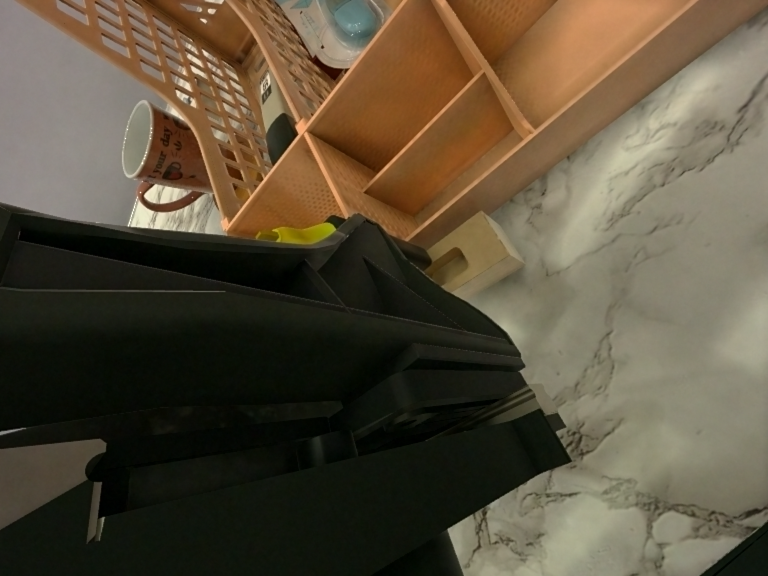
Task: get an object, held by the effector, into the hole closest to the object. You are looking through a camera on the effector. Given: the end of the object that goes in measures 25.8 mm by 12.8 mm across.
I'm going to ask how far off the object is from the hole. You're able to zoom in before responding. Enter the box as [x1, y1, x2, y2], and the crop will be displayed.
[310, 190, 470, 350]
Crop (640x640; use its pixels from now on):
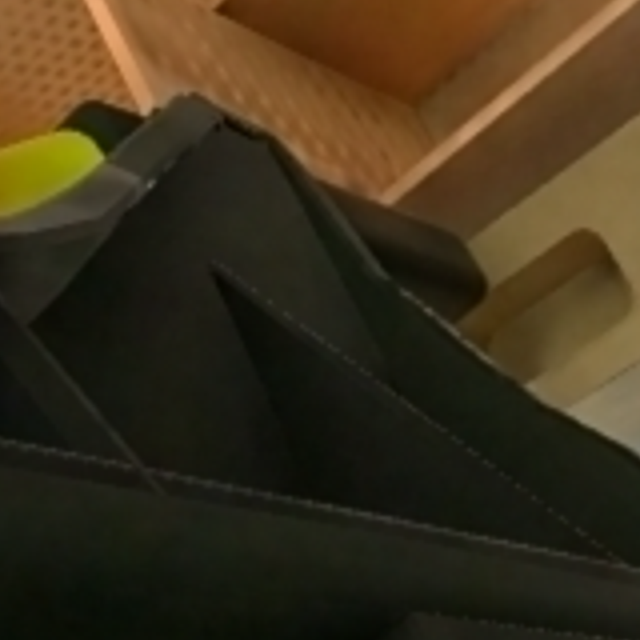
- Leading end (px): [417, 314]
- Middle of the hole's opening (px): [533, 319]
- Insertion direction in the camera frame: [0.57, 0.07, 0.82]
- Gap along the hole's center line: 0.05 cm
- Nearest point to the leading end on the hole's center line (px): [531, 319]
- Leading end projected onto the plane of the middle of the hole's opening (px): [419, 314]
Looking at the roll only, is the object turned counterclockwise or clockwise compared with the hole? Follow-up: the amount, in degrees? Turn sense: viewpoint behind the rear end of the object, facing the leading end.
Counterclockwise, 5°
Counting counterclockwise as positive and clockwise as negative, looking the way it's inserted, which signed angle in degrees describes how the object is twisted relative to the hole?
5°
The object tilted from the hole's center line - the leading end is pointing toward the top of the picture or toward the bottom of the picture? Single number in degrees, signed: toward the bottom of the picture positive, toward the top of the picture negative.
-1
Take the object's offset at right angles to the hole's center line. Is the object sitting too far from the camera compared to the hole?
Yes
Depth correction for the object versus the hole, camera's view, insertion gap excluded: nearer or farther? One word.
nearer
